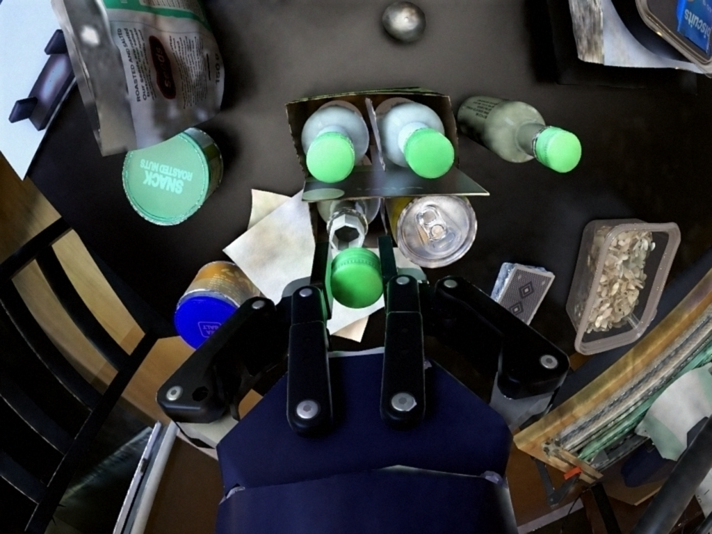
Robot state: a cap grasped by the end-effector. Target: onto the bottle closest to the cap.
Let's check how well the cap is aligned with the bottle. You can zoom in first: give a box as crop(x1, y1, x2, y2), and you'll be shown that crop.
crop(300, 200, 420, 320)
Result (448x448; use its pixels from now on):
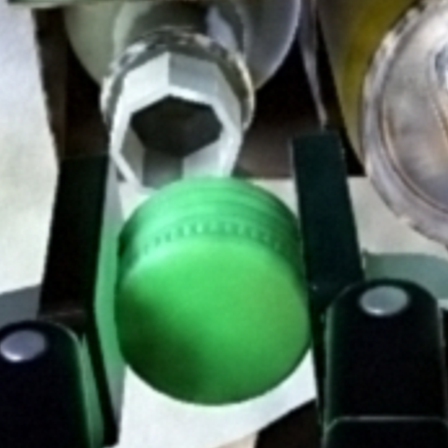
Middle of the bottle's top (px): [175, 144]
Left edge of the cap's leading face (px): [116, 256]
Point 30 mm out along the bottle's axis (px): [172, 239]
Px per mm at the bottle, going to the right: 6.4
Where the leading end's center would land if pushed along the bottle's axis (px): [210, 144]
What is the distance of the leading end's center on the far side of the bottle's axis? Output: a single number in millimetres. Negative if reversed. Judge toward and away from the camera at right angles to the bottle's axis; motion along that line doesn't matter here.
0
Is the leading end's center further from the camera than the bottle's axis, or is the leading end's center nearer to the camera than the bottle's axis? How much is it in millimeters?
0 mm
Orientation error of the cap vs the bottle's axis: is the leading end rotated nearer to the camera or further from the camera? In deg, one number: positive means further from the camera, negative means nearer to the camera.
0
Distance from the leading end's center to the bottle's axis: 5 mm
